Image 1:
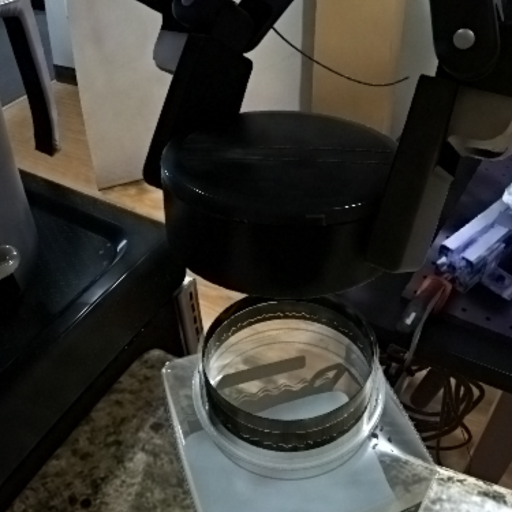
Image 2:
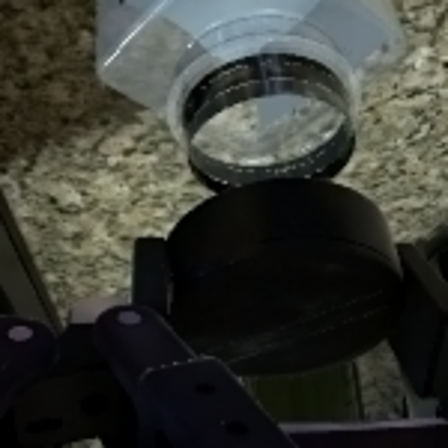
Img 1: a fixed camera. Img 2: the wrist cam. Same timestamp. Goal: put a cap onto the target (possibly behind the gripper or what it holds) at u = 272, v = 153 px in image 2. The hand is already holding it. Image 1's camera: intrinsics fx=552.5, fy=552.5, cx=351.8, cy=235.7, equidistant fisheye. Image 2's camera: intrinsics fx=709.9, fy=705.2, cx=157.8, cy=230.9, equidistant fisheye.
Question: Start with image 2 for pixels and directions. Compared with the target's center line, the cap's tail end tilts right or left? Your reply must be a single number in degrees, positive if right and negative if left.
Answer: 0
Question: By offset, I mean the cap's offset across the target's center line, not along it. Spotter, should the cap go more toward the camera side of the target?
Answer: No
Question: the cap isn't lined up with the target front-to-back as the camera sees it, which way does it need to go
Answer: back, away from the camera
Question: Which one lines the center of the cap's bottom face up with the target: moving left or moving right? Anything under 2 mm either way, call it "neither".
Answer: right
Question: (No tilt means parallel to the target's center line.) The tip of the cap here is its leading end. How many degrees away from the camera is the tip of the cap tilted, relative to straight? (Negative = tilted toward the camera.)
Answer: 7°
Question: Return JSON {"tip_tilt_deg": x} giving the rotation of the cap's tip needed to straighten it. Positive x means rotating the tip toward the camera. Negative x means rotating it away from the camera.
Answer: {"tip_tilt_deg": 7}
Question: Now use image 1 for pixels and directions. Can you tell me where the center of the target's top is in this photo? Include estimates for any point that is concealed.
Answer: [287, 347]
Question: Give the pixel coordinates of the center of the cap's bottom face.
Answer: [284, 226]
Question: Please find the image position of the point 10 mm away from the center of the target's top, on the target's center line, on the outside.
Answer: [287, 322]
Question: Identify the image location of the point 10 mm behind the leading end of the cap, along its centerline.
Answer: [286, 188]
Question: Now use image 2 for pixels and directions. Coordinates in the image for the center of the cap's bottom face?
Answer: [277, 255]
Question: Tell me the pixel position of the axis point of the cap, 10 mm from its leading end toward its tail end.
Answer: [282, 289]
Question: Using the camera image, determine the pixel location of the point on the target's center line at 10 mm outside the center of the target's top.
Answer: [277, 182]
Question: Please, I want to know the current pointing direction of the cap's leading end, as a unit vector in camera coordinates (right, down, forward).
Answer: [-0.01, -0.78, 0.63]
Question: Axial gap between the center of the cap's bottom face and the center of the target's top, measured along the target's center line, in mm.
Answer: 35 mm
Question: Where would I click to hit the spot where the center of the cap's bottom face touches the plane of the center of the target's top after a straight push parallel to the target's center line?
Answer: [259, 140]
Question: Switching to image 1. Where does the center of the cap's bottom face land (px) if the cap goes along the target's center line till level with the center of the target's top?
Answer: [285, 329]
